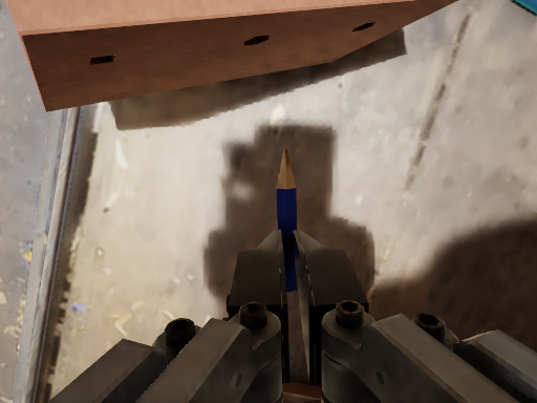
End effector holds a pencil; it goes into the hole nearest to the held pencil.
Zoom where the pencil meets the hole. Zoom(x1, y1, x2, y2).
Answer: zoom(140, 0, 410, 270)
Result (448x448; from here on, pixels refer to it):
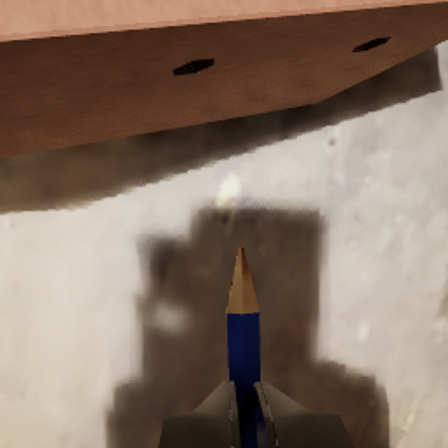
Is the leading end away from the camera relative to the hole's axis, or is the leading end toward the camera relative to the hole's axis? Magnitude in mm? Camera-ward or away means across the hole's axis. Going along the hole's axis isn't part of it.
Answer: Away, 10 mm
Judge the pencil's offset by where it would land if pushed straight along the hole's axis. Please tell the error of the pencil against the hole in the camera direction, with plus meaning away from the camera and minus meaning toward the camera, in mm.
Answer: +10 mm
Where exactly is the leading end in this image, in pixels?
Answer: (241, 247)
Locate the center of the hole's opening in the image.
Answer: (193, 67)
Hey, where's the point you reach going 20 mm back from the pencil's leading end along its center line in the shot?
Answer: (243, 340)
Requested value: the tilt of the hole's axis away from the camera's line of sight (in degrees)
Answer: 76°
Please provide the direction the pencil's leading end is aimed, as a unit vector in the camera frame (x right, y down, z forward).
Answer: [-0.03, -0.98, -0.21]
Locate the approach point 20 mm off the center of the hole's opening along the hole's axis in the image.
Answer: (220, 175)
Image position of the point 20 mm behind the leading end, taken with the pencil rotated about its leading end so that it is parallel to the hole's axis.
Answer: (263, 338)
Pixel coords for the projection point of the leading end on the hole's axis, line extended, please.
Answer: (239, 250)
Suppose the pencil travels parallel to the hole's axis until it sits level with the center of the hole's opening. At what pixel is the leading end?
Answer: (199, 78)
